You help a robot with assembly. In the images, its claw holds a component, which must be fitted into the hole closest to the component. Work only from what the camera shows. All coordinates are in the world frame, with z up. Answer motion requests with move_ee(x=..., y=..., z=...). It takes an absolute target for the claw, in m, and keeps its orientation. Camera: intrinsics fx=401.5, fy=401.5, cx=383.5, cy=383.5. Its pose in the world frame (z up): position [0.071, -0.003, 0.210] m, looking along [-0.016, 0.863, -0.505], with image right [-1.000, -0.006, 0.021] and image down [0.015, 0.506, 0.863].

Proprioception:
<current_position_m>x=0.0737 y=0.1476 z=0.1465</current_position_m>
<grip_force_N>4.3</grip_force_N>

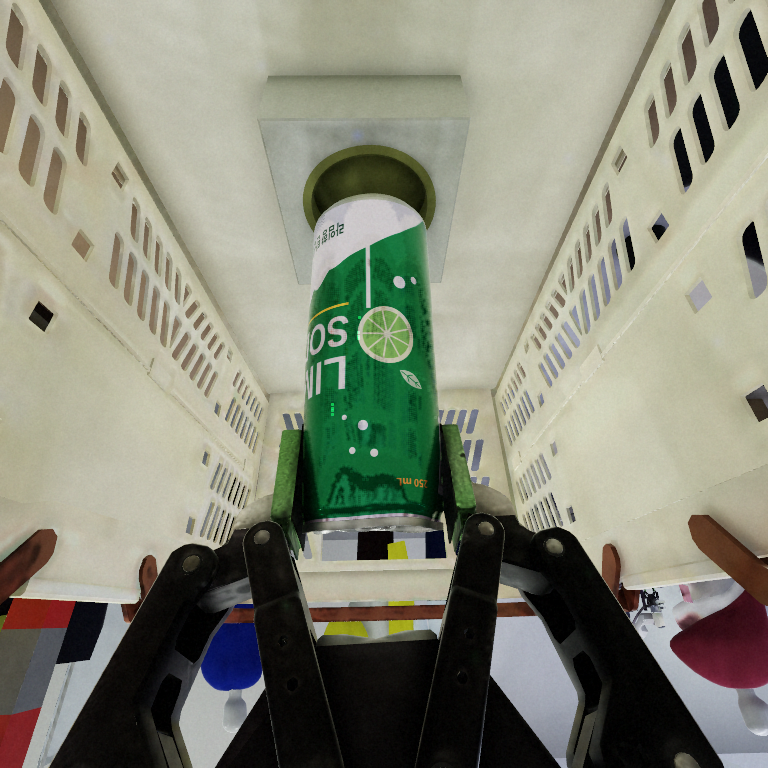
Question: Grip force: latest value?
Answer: 4.3 N
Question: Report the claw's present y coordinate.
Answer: 0.1476
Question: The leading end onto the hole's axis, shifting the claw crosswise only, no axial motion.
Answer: move_ee(x=0.0740, y=0.1423, z=0.1465)
